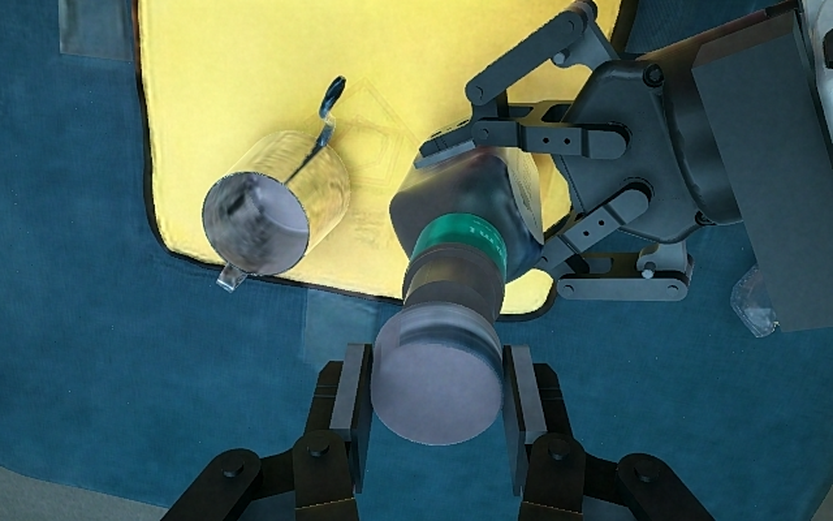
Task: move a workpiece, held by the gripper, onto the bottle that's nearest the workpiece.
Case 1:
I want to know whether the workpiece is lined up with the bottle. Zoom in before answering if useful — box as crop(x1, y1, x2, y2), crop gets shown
crop(350, 230, 540, 420)
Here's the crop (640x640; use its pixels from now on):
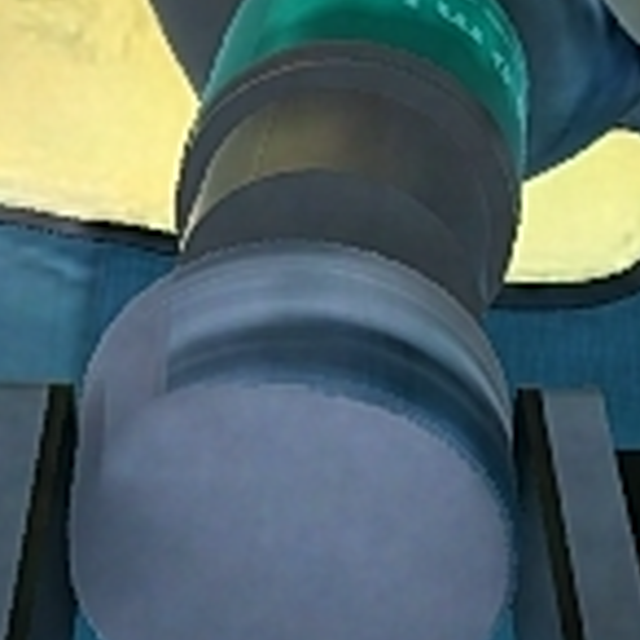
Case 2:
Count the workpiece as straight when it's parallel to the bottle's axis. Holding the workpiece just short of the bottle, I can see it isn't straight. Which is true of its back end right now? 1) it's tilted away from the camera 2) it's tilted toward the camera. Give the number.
1
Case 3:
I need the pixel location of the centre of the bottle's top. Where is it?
(324, 312)
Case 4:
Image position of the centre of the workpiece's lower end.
(294, 418)
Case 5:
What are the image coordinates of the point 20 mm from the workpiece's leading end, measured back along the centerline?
(293, 565)
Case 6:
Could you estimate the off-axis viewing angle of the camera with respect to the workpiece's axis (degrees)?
37.4°
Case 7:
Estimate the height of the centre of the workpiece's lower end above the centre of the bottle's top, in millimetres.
20.5 mm
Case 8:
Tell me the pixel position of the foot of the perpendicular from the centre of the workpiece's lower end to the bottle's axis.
(298, 424)
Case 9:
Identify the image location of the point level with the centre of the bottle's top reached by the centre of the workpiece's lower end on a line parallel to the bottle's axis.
(320, 306)
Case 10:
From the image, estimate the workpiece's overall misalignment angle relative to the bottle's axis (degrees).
8.4°
